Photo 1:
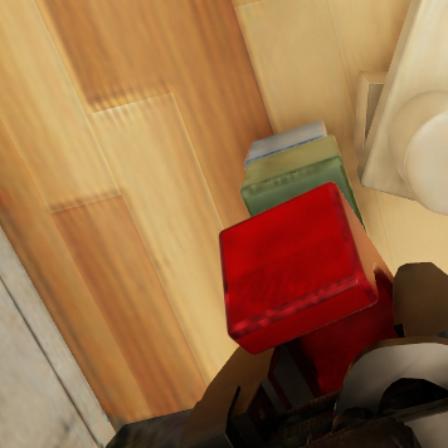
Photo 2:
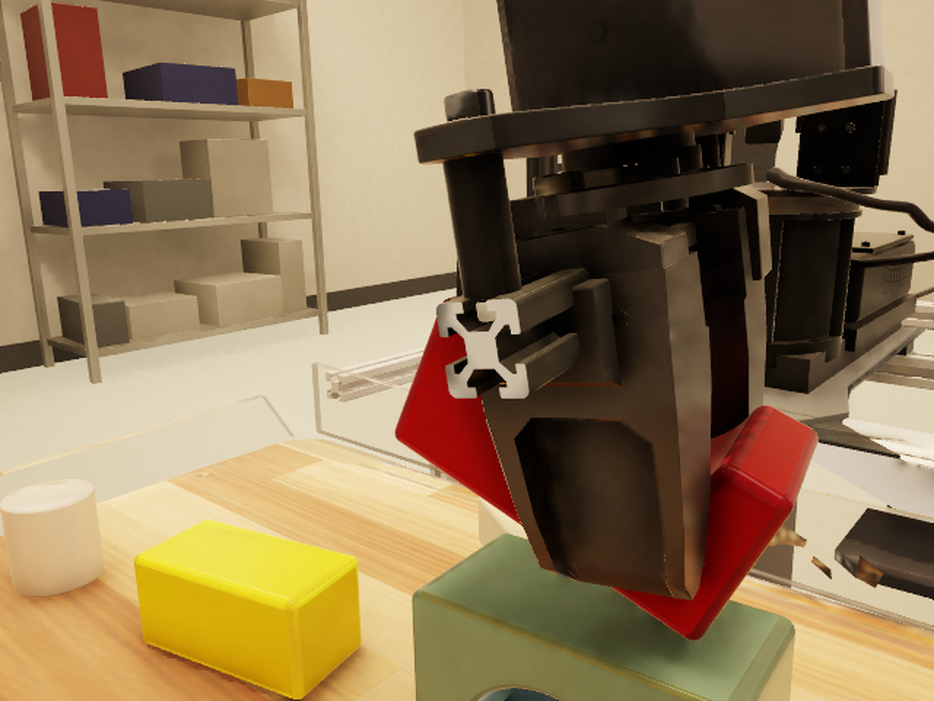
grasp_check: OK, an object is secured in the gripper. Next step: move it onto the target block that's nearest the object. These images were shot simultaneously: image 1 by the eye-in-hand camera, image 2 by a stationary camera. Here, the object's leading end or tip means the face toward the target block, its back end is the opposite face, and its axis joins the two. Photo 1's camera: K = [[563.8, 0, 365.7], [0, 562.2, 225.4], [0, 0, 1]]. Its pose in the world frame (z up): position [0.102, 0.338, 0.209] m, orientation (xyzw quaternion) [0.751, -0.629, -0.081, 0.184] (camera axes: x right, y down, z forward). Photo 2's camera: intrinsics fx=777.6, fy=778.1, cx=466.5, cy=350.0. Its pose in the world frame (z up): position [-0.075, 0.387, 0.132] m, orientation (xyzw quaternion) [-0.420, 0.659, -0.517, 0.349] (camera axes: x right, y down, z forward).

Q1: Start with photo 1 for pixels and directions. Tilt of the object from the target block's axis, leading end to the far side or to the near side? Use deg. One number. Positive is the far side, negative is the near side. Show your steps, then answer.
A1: If it were straight, the object would be seen about 27° from end-on
It's seen about 52° from end-on
Its back end leans 52 - 27 = 25° to the far side, so its leading end points to the near side
=> -25
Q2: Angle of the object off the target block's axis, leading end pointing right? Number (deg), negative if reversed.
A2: -7
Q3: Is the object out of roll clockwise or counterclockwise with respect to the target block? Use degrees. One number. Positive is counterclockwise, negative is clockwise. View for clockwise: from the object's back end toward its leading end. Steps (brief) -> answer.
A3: Across its leading end, its midline runs from (276, 293) to (377, 248)
Matched to the target block, that would run from (273, 289) to (379, 252)
So it's rolled about 7° counterclockwise
=> +7
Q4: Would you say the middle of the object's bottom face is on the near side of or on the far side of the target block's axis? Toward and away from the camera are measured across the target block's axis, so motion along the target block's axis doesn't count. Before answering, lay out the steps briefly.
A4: Photo 1: leading end at (326, 271), target block at (326, 266)
Photo 2: leading end at (565, 499), target block at (594, 602)
Let g be the gap along the axis, d the offset away from photo 1's camera, and s the offset to the right in photo 1
s ≈ -0.1 mm
In photo 1 it looks 1.3 mm out along the axis: 0.44 g + 0.9 d = 1.3
In photo 2 it looks 17.2 mm out along the axis: 0.86 g - 0.34 d + 0.38 s = 17.2
Solving: g = 17.3 mm, d = -7.0 mm
=> near side
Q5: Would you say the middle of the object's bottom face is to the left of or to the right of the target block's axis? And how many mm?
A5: left, 0.1 mm
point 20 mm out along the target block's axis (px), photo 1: (329, 299)
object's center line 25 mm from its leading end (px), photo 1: (346, 352)
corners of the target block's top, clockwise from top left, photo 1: (237, 192), (340, 156), (403, 329), (313, 360)
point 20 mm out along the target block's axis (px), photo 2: (595, 496)
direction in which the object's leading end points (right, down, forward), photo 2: [-0.32, 0.83, 0.45]
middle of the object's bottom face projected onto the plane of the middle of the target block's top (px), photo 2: (565, 587)
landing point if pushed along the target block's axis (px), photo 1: (323, 244)
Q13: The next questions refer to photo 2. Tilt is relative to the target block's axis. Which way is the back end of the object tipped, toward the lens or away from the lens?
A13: Toward the lens
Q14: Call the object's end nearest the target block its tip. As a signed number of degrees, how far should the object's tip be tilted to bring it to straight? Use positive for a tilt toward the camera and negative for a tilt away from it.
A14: +13°
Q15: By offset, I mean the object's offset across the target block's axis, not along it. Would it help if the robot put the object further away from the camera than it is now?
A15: No
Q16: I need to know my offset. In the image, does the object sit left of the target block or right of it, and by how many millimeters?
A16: Left of it, 5.2 mm
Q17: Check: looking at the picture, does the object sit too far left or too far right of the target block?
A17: Too far left
